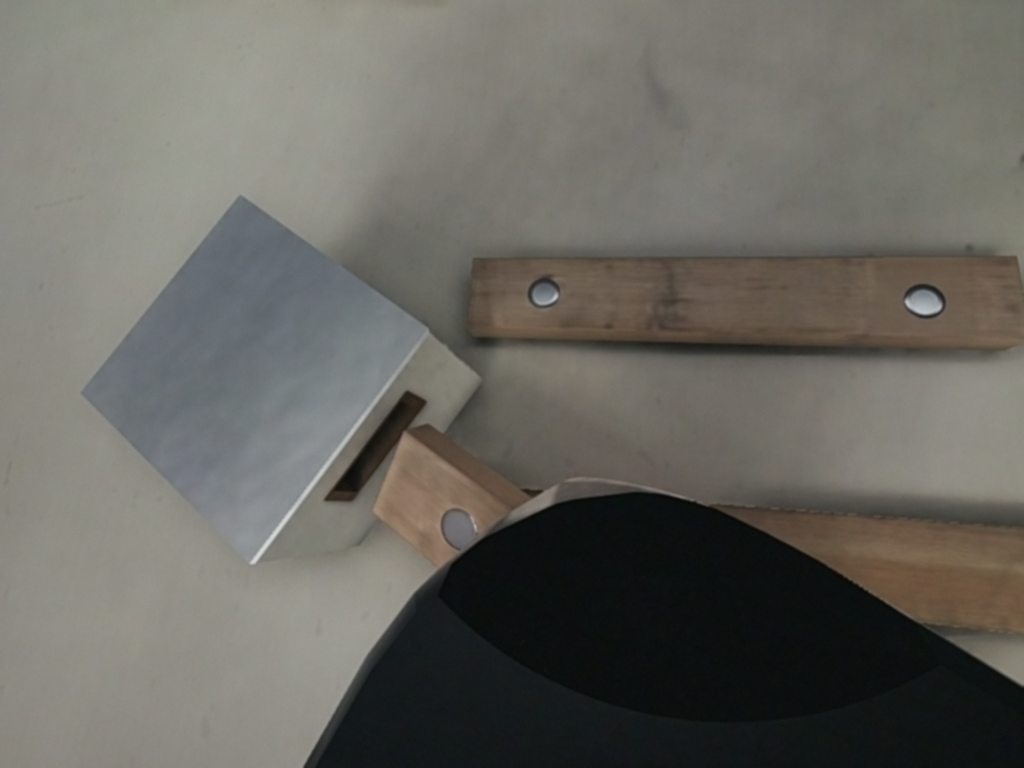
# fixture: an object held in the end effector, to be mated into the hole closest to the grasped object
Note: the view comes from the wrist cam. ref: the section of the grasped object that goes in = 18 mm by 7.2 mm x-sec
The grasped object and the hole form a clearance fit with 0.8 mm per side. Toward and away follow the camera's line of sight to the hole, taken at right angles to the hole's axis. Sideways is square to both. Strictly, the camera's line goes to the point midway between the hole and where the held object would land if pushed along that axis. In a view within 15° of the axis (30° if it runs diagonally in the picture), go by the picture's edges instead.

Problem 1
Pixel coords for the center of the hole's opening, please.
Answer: [378, 448]
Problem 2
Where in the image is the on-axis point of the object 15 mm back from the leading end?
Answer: [461, 515]
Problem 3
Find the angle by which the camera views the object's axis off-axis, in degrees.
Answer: 65°
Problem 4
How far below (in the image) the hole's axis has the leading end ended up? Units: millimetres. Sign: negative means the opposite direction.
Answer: 0.2
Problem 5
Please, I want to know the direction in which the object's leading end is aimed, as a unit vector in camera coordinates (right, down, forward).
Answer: [-0.79, -0.50, 0.35]
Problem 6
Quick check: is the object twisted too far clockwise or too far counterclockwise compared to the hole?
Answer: counterclockwise
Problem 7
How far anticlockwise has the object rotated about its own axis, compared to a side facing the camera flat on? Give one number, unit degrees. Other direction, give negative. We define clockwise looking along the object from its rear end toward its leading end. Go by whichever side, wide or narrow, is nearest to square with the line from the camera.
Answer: 35
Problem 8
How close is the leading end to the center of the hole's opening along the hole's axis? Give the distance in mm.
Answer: 5.5 mm
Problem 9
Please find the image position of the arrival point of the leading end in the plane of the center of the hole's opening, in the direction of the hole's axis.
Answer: [377, 448]
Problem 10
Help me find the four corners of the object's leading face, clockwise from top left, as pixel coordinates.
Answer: [403, 429], [428, 422], [395, 499], [369, 511]
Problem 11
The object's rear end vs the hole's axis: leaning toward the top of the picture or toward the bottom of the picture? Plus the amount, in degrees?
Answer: Up, 2°
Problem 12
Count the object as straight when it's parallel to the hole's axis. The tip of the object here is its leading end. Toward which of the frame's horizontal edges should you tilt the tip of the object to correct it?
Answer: Toward the top edge
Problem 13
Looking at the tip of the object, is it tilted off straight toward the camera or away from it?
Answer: Away
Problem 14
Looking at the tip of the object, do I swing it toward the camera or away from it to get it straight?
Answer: Toward
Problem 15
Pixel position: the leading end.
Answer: [399, 466]
